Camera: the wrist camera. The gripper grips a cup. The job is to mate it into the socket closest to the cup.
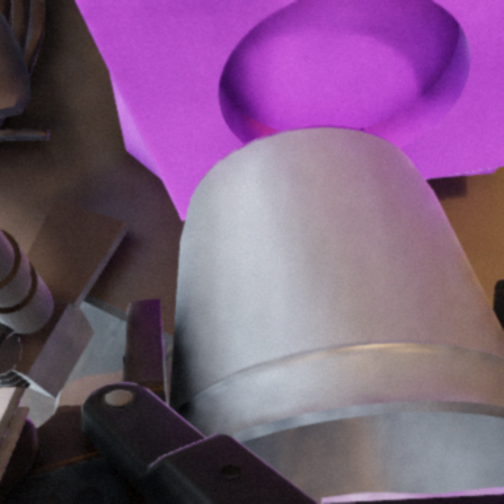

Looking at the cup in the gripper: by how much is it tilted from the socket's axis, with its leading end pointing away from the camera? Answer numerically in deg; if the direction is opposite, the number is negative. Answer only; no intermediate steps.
2
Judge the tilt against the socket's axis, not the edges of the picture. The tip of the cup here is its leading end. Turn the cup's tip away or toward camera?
toward
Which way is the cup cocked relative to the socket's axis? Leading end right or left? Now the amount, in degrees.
left, 3 degrees
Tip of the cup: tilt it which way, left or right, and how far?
3° to the right
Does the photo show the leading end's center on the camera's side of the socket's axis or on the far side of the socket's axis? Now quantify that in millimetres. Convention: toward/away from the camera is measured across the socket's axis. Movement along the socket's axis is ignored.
far side, 3.2 mm
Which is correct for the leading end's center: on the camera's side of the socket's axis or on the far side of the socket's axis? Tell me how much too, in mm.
far side, 3.2 mm
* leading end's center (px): (300, 203)
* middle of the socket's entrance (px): (341, 88)
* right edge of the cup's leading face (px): (416, 180)
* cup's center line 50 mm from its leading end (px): (336, 385)
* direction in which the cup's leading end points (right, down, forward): [-0.05, -0.81, 0.58]
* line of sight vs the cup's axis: 52 degrees
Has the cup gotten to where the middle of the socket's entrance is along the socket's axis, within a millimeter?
no
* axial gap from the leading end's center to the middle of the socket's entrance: 33.2 mm
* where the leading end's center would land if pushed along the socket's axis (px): (289, 106)
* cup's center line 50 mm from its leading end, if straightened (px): (322, 390)
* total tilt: 4 degrees
